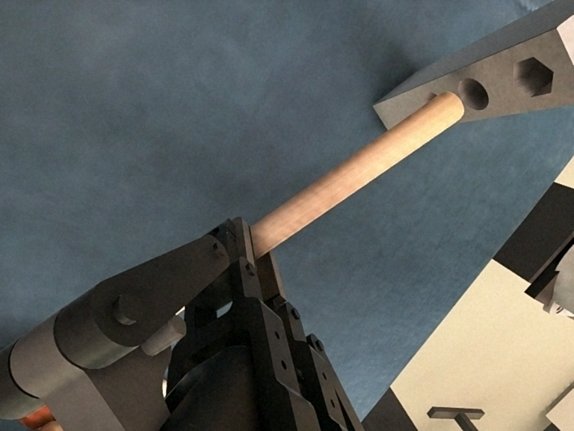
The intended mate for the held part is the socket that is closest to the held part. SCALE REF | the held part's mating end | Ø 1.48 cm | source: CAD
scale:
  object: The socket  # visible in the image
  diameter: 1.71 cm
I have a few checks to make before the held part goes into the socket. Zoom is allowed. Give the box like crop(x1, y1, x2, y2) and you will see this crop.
crop(330, 30, 500, 200)
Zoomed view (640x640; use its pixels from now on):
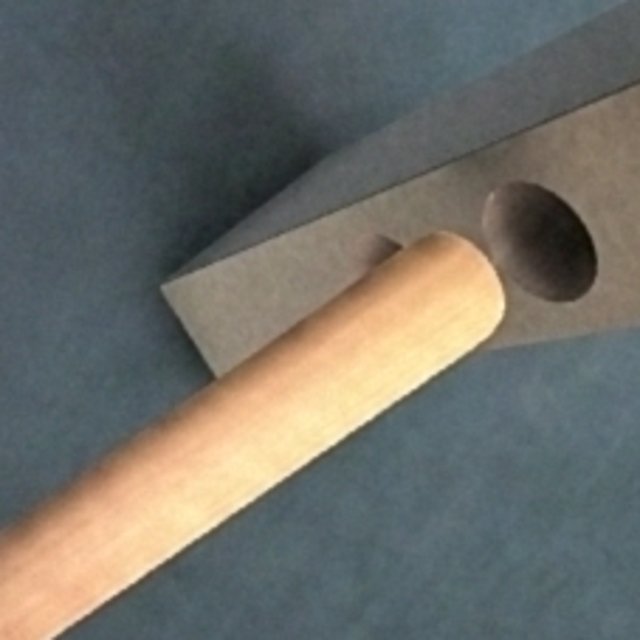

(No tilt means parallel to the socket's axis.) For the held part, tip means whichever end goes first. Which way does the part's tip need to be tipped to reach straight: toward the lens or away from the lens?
Away from the lens, by 3°.

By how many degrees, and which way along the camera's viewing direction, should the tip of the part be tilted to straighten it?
3° away from the camera

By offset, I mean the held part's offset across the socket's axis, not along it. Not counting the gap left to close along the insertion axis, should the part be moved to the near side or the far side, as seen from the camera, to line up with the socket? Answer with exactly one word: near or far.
far

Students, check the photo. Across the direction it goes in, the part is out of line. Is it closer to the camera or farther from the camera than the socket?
Closer

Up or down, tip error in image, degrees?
Down 2°

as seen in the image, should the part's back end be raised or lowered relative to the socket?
it should be lowered.

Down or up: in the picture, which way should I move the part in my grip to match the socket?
down

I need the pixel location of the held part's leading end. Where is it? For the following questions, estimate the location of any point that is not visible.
(468, 276)

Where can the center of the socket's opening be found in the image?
(537, 243)

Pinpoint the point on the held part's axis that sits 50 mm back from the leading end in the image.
(124, 517)

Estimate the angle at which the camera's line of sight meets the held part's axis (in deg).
62°

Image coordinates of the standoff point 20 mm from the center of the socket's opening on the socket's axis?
(406, 342)

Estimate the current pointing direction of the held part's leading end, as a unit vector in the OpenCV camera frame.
[0.82, -0.57, -0.09]

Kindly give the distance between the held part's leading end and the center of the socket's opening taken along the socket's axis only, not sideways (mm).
10.9 mm

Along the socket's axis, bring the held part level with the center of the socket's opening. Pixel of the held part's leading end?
(541, 221)
